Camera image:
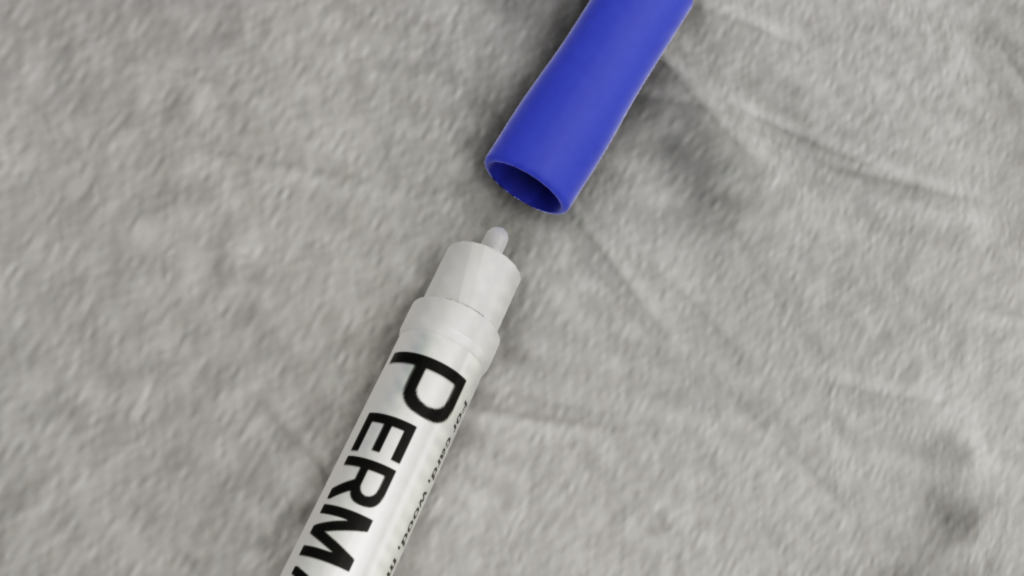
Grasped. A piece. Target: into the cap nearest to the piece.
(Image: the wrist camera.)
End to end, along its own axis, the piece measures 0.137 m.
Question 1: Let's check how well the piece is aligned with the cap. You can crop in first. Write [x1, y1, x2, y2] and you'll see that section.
[270, 0, 700, 430]
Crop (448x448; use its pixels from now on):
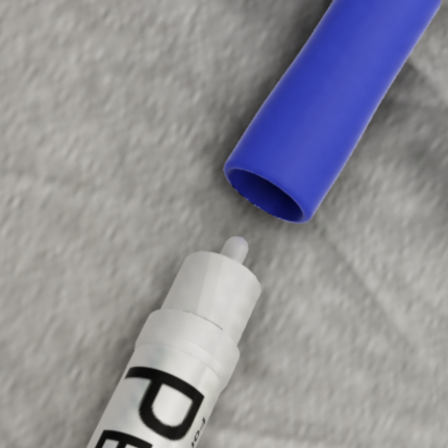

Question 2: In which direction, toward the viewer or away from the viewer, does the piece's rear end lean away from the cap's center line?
toward

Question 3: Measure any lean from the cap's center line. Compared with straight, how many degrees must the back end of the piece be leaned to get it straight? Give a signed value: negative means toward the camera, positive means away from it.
+15°

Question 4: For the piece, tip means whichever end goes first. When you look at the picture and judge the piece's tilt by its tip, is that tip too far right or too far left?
The tip is too far left.

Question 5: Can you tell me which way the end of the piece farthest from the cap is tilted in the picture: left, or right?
Right

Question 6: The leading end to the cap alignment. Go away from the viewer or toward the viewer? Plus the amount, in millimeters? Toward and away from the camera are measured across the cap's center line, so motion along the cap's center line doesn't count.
3 mm away

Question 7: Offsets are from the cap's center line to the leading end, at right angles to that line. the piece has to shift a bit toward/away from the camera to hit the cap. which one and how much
away, 3 mm

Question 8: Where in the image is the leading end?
(240, 238)

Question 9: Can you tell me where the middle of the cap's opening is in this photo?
(265, 195)

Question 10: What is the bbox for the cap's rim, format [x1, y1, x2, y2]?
[227, 168, 303, 221]

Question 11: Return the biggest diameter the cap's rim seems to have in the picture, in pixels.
88

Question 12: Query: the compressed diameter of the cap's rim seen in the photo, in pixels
28

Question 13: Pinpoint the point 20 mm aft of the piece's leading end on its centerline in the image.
(192, 341)

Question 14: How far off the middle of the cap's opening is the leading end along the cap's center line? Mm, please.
9 mm

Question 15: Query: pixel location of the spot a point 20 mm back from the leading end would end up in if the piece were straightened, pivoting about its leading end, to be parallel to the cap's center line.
(174, 344)
